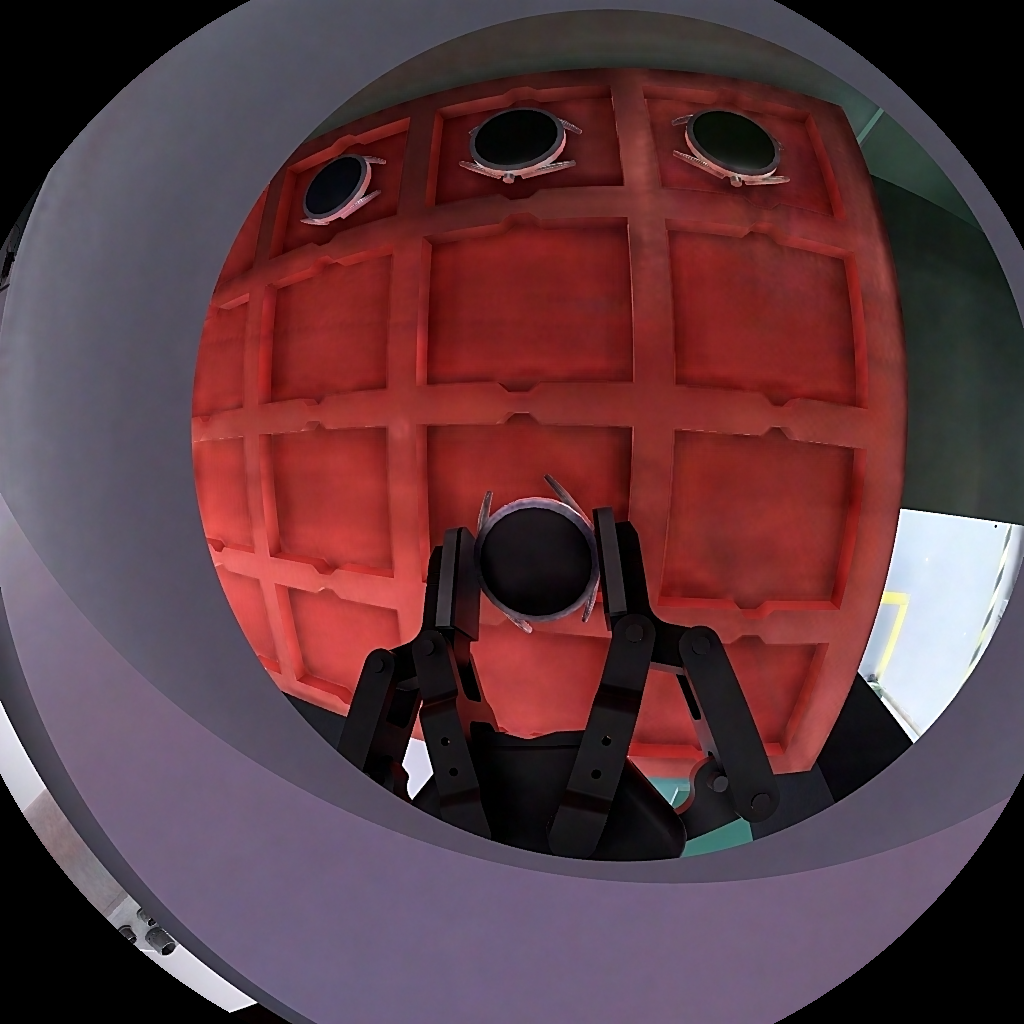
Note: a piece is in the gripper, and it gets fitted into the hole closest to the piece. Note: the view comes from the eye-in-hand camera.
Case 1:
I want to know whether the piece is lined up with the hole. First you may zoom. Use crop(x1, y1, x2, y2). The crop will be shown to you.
crop(200, 270, 740, 810)
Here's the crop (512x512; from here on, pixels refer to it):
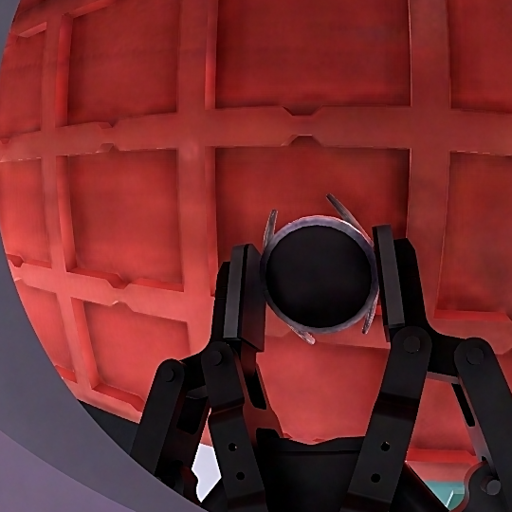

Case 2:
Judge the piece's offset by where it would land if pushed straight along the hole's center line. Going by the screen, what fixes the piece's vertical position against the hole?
Bring it higher

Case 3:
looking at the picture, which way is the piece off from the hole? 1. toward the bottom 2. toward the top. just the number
1

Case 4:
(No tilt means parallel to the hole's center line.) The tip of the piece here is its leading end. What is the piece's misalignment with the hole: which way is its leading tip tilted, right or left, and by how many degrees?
Left, 3 degrees

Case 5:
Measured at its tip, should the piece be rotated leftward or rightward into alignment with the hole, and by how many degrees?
Rightward, 3°

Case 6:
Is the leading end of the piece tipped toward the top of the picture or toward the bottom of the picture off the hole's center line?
Down

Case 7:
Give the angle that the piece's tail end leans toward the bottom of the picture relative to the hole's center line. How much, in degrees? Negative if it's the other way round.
-3
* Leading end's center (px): (321, 271)
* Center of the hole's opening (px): (300, 229)
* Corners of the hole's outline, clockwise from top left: (204, 136), (412, 137), (399, 325), (210, 303)
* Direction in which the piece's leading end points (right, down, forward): [0.20, -0.14, 0.97]
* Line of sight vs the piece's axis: 16 degrees
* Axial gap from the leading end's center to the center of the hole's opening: 13.8 mm
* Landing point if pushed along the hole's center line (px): (327, 261)
